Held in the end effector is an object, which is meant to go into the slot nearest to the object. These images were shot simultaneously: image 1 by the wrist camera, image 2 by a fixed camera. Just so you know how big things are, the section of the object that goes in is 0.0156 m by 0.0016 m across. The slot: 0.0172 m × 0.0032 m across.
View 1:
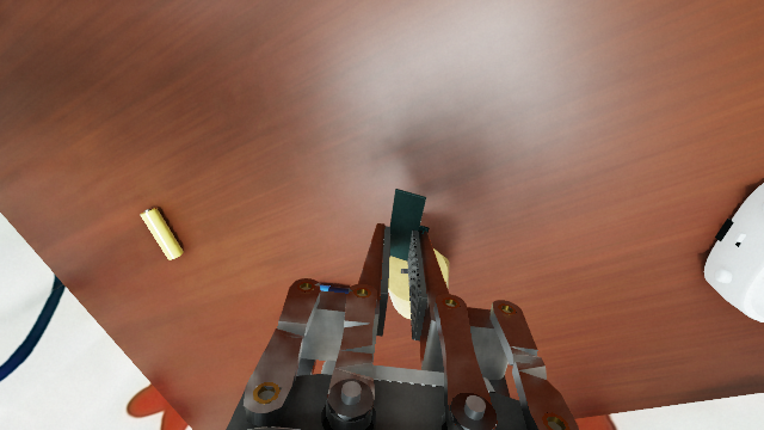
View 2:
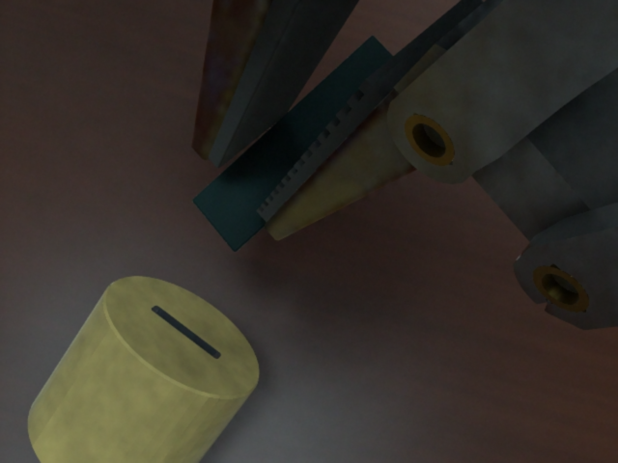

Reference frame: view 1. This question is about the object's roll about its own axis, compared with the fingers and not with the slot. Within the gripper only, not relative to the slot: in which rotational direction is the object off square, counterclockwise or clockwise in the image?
Clockwise
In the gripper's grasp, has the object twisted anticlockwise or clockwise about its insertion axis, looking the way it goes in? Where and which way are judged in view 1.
Clockwise
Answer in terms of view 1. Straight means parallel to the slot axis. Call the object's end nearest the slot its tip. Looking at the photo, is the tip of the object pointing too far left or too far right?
It's pointing too far left.
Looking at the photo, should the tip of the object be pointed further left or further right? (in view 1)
It should be pointed further right.
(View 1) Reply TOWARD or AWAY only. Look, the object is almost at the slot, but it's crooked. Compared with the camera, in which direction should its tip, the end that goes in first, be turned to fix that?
AWAY
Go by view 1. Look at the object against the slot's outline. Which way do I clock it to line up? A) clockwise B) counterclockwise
B
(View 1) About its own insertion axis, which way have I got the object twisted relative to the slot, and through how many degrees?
Clockwise, through 11 degrees.
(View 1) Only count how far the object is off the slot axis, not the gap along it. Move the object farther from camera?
Yes
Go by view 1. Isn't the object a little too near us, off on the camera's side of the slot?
Yes
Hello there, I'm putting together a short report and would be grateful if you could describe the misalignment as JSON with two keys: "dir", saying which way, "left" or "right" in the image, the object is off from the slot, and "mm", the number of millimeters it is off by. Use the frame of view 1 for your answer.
{"dir": "left", "mm": 9}
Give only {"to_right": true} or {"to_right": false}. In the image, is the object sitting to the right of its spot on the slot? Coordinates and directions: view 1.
{"to_right": false}
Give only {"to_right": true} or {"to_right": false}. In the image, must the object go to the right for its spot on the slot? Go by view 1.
{"to_right": true}
